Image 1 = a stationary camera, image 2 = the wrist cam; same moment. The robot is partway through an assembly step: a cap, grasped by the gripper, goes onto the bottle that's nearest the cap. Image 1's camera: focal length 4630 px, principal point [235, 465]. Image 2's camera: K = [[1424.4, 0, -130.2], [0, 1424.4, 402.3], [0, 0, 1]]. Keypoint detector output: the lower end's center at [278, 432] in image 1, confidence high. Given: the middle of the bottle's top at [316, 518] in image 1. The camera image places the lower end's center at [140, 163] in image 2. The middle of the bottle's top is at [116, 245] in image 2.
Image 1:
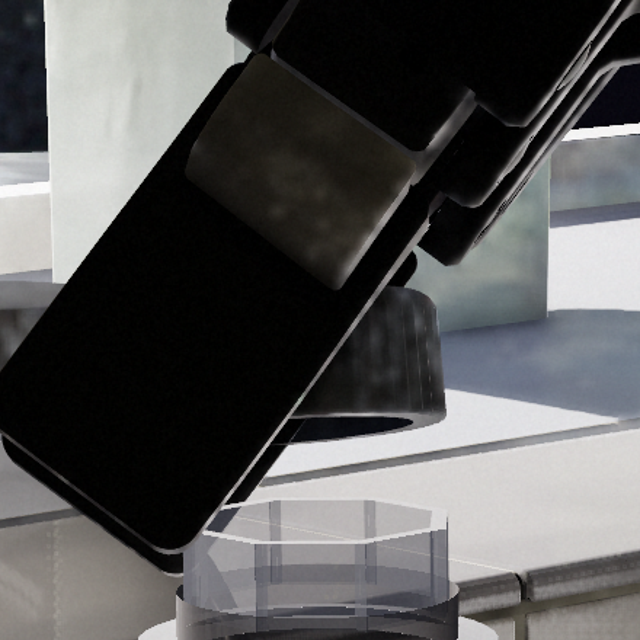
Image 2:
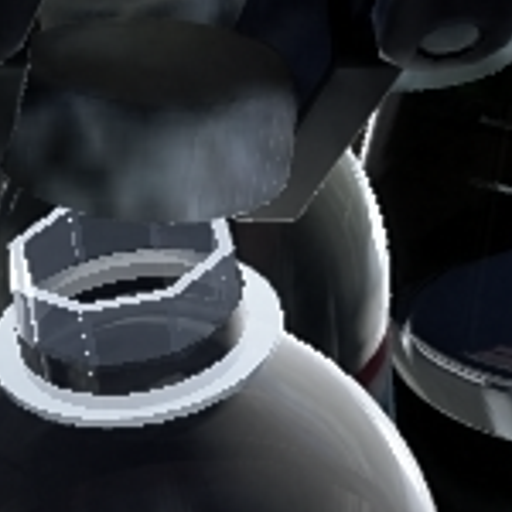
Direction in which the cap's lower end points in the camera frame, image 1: [0.07, 0.99, -0.08]
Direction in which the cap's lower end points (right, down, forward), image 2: [0.00, 0.84, 0.54]
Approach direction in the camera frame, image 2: [0.24, 0.78, 0.57]
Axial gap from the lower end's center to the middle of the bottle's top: 7.1 mm
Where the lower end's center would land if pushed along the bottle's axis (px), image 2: [149, 222]
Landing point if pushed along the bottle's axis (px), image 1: [279, 511]
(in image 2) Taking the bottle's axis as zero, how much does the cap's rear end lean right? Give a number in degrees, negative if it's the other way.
14.0
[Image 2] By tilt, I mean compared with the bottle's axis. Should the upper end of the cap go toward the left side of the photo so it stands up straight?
Yes
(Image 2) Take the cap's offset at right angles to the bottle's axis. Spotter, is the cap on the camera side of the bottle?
No
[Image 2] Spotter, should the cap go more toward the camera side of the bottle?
Yes
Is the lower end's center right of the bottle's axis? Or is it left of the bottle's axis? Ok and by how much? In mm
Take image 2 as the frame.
3.7 mm right
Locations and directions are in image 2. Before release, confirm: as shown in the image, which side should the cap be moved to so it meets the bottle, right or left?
Left
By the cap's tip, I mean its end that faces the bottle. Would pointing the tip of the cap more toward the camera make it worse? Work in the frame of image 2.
Yes
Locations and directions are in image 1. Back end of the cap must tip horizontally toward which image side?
Right
